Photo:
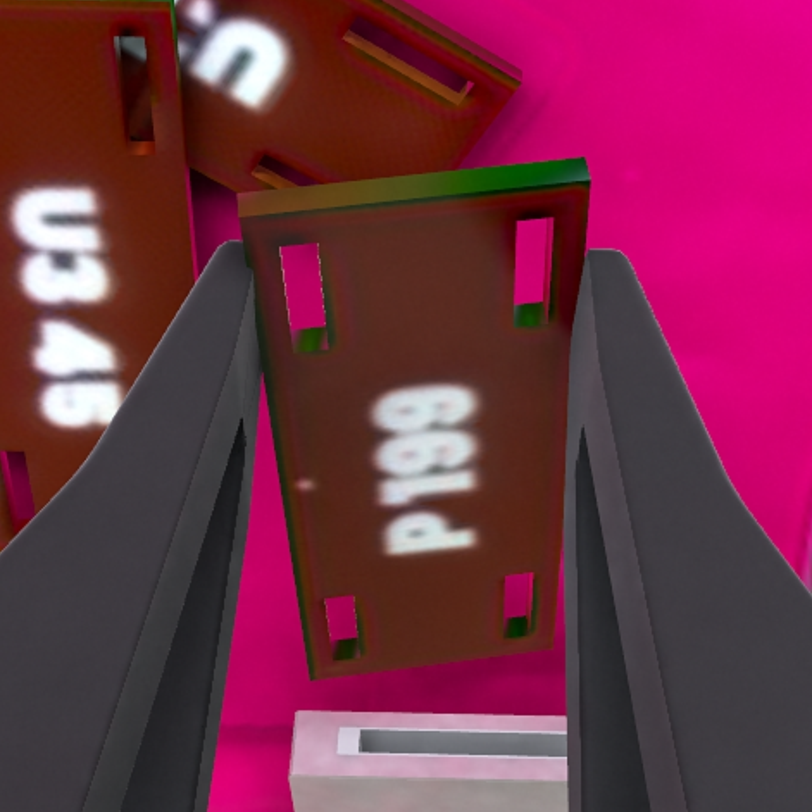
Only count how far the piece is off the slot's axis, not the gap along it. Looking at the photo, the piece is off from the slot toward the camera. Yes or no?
Yes

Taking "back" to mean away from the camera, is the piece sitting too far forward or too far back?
too far forward

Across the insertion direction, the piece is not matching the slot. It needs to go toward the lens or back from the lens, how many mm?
Back from the lens, 2 mm.

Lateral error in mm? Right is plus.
-5 mm

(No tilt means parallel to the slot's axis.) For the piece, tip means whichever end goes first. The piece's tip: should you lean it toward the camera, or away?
toward

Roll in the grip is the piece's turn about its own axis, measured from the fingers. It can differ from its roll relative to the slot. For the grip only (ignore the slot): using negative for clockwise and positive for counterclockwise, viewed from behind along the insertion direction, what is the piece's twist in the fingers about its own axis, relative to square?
10°

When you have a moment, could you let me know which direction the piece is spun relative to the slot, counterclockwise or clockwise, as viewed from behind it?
Counterclockwise

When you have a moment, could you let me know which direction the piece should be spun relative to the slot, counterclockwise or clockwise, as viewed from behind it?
Clockwise

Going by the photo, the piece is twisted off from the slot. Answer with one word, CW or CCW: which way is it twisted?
CCW
